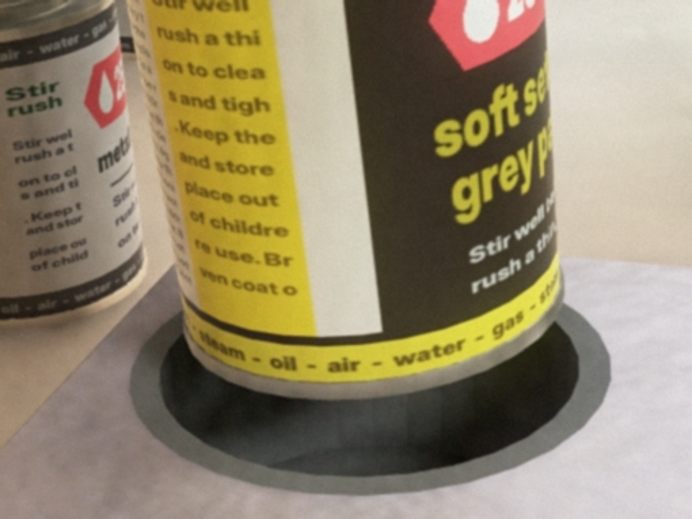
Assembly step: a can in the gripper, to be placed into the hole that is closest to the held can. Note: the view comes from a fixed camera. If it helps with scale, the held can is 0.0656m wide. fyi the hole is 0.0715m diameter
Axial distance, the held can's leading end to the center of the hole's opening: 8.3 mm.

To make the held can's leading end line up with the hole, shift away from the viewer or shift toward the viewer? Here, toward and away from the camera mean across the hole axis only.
Toward
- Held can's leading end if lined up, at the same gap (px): [363, 320]
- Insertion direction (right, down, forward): [0.10, 0.86, 0.49]
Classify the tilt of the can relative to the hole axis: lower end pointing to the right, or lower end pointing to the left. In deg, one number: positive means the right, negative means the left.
4
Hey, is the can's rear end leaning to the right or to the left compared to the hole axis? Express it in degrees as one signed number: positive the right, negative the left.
-4
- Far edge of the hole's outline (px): [362, 272]
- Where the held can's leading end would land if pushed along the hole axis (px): [372, 345]
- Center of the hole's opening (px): [365, 362]
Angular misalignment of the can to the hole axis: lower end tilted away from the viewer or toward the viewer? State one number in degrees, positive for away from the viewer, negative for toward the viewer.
0
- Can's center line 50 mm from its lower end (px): [336, 22]
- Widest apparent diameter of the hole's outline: 420 px
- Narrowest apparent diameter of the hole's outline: 203 px
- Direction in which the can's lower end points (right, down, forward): [0.17, 0.86, 0.48]
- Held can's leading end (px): [370, 303]
